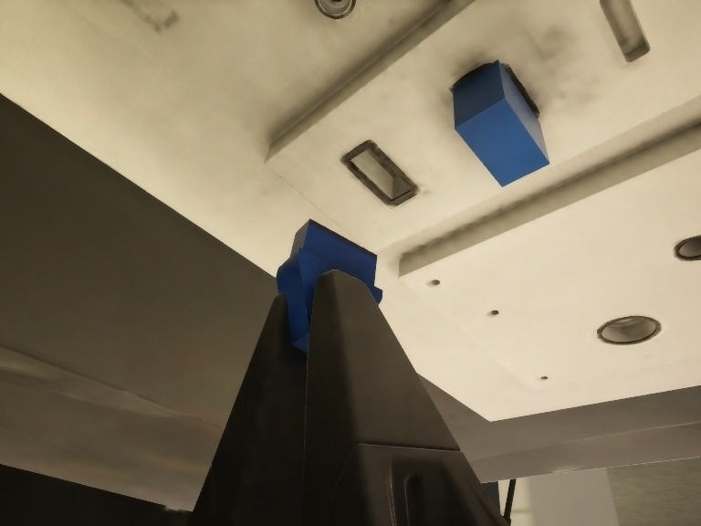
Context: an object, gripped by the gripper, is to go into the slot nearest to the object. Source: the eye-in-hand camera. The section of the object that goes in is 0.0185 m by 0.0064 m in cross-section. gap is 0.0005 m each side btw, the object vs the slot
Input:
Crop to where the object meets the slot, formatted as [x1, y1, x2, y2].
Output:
[150, 0, 450, 300]
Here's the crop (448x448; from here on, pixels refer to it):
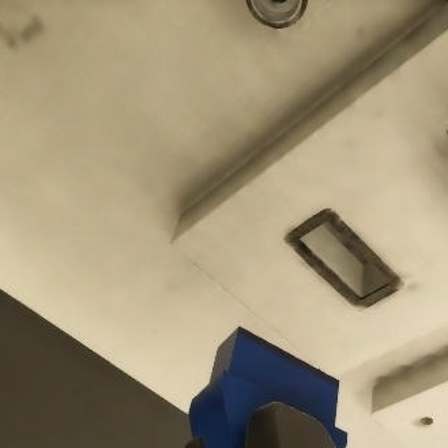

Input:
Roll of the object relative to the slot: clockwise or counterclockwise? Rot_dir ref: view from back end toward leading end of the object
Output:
Counterclockwise

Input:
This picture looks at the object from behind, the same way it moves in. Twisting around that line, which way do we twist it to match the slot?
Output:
Clockwise.

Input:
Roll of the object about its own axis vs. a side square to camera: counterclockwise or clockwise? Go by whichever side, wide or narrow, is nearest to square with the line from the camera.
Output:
Clockwise

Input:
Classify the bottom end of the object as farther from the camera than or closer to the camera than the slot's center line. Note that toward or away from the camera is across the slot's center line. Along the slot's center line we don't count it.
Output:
Closer

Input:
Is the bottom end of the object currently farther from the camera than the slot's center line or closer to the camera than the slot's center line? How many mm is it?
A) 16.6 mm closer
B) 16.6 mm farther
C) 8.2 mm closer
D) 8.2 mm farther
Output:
C

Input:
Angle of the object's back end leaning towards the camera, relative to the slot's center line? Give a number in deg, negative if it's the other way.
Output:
-1
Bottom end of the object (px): [279, 364]
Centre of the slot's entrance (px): [345, 262]
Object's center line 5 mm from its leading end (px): [275, 390]
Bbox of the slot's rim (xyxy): [297, 220, 390, 300]
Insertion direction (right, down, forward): [0.11, -0.77, 0.62]
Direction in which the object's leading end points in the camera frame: [0.11, -0.79, 0.61]
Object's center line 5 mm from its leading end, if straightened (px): [275, 389]
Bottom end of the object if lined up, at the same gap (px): [329, 404]
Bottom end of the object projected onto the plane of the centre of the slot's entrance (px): [304, 222]
